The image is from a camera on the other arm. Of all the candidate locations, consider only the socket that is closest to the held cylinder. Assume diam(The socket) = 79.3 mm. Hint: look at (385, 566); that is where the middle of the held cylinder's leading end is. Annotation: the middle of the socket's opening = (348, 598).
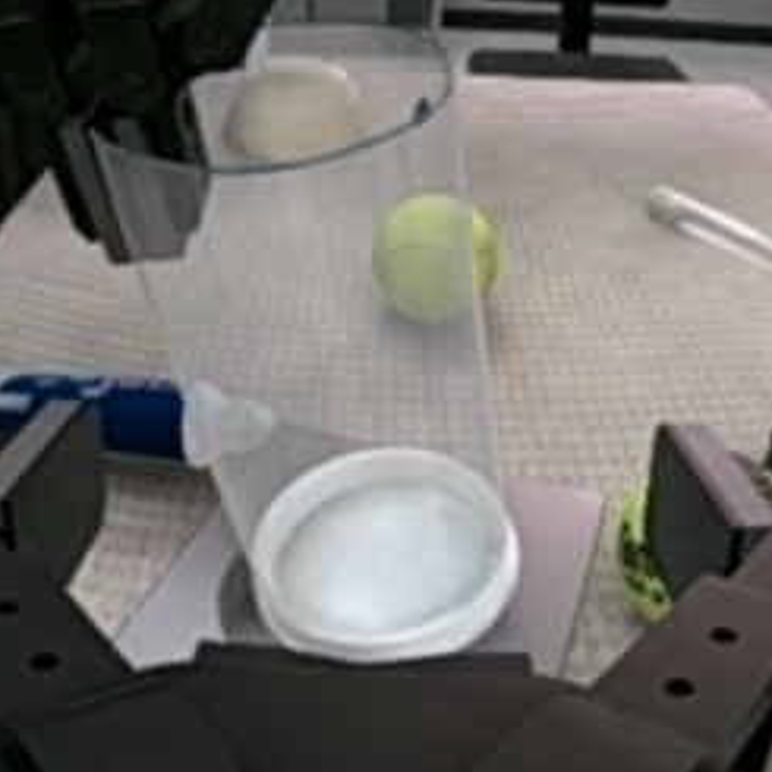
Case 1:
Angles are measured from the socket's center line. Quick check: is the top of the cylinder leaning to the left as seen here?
Yes.

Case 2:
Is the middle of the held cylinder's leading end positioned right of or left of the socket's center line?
Right

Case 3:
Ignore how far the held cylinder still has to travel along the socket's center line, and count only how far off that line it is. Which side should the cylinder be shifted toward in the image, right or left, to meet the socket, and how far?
Left, 11 mm

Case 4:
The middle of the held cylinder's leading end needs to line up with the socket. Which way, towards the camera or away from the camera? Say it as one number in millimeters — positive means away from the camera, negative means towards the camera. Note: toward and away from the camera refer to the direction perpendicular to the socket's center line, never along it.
1

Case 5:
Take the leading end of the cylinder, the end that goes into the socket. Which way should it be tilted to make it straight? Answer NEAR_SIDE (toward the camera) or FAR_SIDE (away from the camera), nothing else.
NEAR_SIDE

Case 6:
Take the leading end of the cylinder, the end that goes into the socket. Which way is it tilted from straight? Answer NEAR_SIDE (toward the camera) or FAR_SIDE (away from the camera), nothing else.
FAR_SIDE
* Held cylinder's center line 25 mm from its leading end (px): (372, 511)
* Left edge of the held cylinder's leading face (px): (256, 574)
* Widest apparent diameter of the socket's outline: 263 px
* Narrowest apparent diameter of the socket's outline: 188 px
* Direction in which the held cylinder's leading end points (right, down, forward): [0.15, 0.87, 0.47]
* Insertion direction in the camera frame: [-0.02, 0.92, 0.38]
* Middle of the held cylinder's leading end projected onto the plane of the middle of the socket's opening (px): (383, 602)
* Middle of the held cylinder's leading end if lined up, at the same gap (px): (349, 562)
